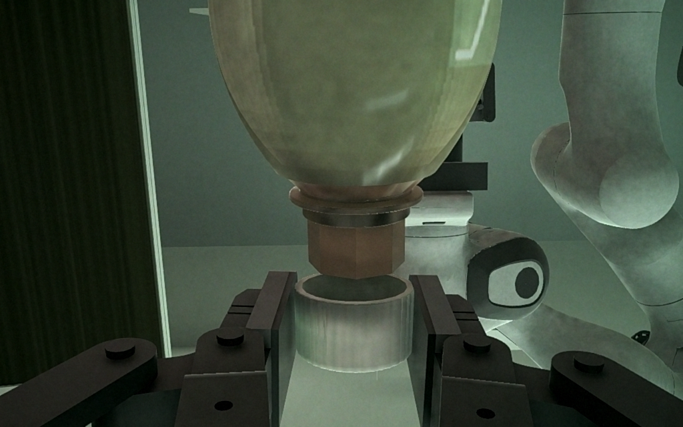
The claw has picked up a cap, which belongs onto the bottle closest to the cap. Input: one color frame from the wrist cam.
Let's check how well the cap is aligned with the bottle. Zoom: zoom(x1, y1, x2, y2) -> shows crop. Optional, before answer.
zoom(260, 210, 470, 420)
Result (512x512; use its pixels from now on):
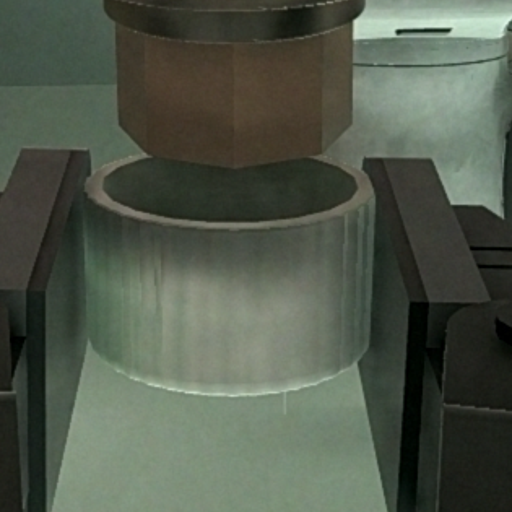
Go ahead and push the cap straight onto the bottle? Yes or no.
No. Swing the cap's tail end 6° away from the viewer, pivoting on its leading end. Move the cap 7 mm away from the viewer. Then slide it straight on.
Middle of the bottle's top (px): [235, 124]
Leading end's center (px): [229, 182]
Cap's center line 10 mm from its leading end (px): [229, 280]
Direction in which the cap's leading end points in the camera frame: [0.00, -0.99, -0.17]
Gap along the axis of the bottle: 4 mm
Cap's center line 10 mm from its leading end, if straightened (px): [230, 276]
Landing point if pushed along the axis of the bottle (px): [229, 149]
